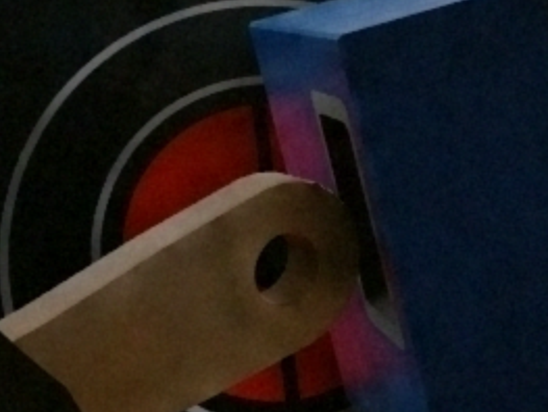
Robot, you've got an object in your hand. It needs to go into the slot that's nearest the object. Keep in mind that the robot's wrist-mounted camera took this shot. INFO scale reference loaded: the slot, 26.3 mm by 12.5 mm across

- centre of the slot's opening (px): [356, 217]
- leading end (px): [342, 225]
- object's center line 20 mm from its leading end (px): [206, 299]
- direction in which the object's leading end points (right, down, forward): [0.78, -0.40, 0.48]
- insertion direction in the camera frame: [0.93, -0.29, 0.21]
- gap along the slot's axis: 2.7 mm
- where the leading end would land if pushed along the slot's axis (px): [362, 218]
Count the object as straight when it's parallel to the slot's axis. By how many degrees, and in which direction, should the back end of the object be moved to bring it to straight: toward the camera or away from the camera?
16°, away from the camera
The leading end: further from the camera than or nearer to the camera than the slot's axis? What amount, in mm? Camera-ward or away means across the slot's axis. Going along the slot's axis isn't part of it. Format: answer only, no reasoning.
2.6 mm nearer
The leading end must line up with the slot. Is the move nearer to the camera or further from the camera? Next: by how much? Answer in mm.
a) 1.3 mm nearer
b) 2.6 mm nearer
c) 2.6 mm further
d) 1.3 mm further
c
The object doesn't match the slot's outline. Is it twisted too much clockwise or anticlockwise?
clockwise
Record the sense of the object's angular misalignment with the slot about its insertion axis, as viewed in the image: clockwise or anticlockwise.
clockwise
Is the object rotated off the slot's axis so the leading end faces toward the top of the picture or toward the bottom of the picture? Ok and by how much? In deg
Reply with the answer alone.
9 deg up
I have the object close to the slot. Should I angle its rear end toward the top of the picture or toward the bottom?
Top
